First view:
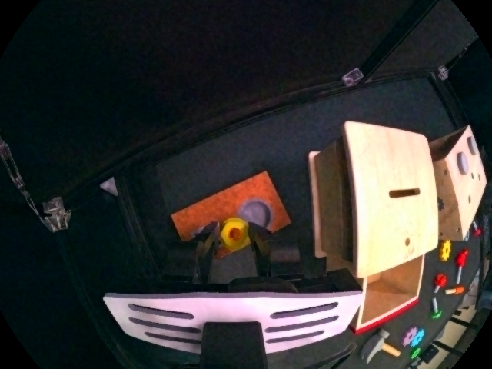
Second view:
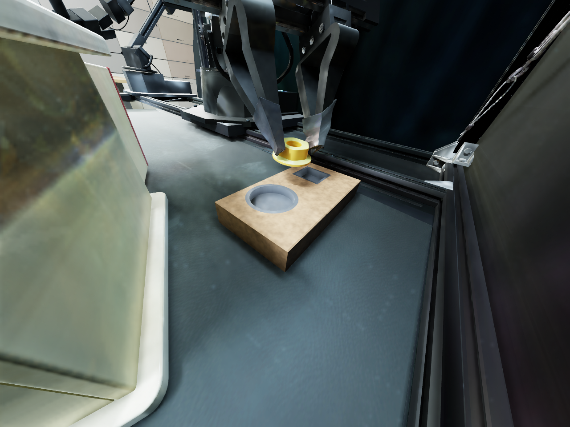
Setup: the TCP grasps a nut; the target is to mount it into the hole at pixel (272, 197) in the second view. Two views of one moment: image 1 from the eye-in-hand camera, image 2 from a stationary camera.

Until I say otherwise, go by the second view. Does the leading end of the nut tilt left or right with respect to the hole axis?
Left

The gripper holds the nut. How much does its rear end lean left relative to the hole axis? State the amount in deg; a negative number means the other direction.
-3

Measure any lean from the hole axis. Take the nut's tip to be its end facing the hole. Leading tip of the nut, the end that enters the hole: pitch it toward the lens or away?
Toward the lens

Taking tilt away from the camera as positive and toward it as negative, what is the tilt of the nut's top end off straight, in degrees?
-5°

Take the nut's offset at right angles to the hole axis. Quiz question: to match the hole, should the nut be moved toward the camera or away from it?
Toward it

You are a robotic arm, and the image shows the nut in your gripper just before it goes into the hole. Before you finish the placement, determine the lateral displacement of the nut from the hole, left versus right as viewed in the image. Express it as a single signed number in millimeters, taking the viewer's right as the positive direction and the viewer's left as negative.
+14.2 mm

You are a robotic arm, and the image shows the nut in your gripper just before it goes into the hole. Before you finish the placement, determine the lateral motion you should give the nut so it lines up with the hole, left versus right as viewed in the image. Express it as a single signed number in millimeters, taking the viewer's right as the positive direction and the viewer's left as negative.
-14.2 mm
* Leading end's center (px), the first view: (234, 233)
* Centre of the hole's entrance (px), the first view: (255, 216)
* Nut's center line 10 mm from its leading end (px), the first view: (234, 233)
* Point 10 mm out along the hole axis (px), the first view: (256, 216)
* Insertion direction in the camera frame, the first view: [-0.06, 0.15, 0.99]
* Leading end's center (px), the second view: (291, 157)
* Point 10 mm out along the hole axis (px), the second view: (272, 186)
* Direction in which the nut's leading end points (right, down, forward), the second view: [-0.13, 0.72, 0.68]
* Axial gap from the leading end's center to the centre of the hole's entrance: 24.9 mm
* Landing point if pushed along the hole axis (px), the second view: (289, 182)
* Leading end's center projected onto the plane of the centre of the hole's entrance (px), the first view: (234, 231)
